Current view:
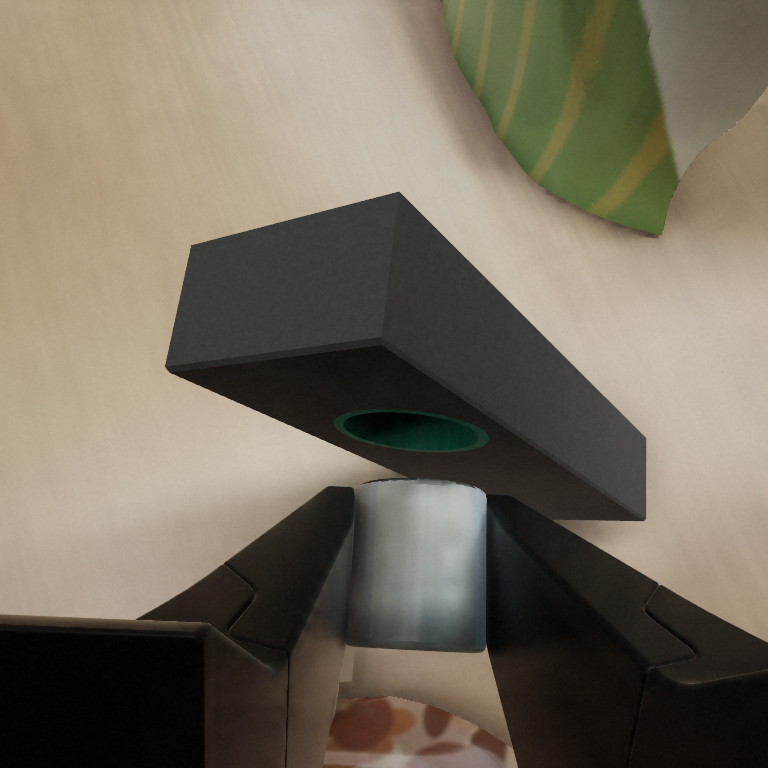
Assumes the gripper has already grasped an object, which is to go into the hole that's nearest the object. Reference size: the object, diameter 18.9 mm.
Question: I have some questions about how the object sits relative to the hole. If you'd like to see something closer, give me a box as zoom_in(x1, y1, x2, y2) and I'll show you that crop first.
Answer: zoom_in(280, 400, 610, 730)
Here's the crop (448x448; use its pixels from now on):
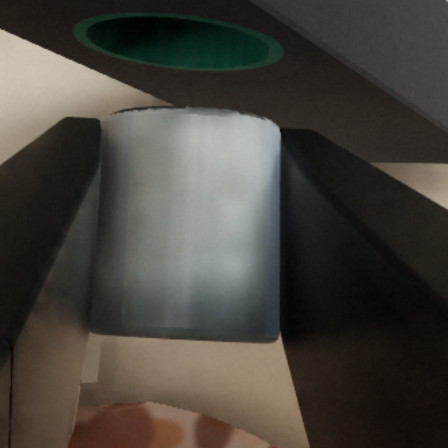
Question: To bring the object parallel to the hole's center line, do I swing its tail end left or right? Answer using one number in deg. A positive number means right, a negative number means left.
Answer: -4
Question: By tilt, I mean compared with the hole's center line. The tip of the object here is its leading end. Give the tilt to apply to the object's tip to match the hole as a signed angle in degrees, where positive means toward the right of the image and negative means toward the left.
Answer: +4°
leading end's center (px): (189, 122)
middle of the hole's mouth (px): (177, 44)
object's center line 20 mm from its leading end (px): (182, 323)
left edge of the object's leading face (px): (99, 118)
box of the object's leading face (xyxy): [99, 103, 280, 138]
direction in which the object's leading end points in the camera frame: [0.05, -0.95, 0.32]
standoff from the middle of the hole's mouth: 8 mm
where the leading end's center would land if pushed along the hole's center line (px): (197, 46)
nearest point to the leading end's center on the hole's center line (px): (169, 120)
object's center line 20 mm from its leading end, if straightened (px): (170, 322)
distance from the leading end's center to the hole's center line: 2 mm
